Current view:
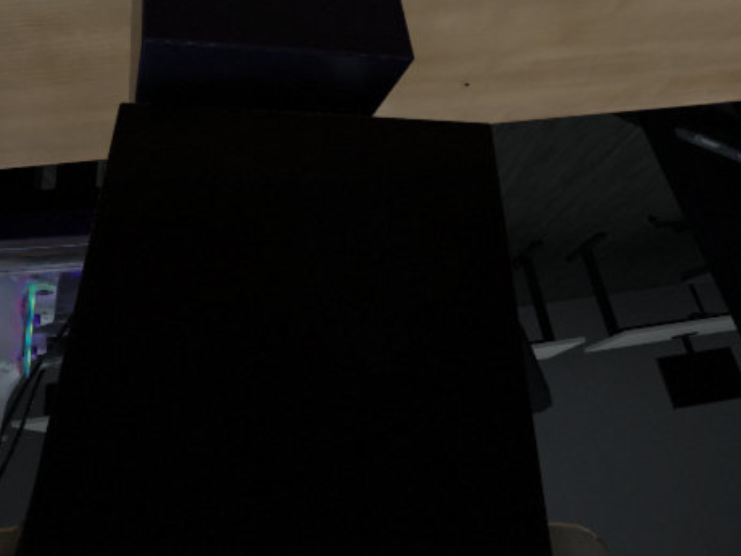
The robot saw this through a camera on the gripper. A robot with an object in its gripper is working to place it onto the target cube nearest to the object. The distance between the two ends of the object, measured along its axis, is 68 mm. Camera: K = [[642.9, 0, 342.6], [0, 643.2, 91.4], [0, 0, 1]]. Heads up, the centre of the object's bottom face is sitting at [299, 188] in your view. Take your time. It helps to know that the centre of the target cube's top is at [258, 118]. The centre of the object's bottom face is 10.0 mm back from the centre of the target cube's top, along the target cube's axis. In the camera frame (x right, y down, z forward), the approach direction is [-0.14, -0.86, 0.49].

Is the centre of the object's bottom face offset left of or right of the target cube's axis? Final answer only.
right

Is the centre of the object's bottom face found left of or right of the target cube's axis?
right

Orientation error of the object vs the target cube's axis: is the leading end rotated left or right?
right

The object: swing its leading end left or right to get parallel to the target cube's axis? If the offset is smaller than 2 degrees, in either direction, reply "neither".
left

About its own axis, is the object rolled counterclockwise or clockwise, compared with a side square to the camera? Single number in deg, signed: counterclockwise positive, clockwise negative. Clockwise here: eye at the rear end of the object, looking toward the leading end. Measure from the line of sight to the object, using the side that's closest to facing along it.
-3

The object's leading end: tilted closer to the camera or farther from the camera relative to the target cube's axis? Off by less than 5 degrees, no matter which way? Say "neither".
neither

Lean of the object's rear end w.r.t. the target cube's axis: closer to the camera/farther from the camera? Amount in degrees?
closer, 3 degrees

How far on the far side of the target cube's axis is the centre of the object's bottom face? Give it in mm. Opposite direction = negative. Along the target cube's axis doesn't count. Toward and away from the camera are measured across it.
+15.6

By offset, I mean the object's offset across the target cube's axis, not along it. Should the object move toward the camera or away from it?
toward

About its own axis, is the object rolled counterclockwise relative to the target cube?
yes

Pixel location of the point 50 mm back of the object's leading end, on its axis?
[290, 448]

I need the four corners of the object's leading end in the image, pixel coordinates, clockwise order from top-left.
[119, 100], [492, 121], [415, 245], [163, 235]

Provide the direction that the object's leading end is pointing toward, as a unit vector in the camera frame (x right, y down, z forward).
[0.00, -0.84, 0.54]

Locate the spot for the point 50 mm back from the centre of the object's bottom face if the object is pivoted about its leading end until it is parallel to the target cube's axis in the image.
[328, 446]

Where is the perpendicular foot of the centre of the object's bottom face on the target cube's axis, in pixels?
[262, 162]

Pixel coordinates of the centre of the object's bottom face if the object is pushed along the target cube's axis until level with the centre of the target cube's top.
[295, 147]
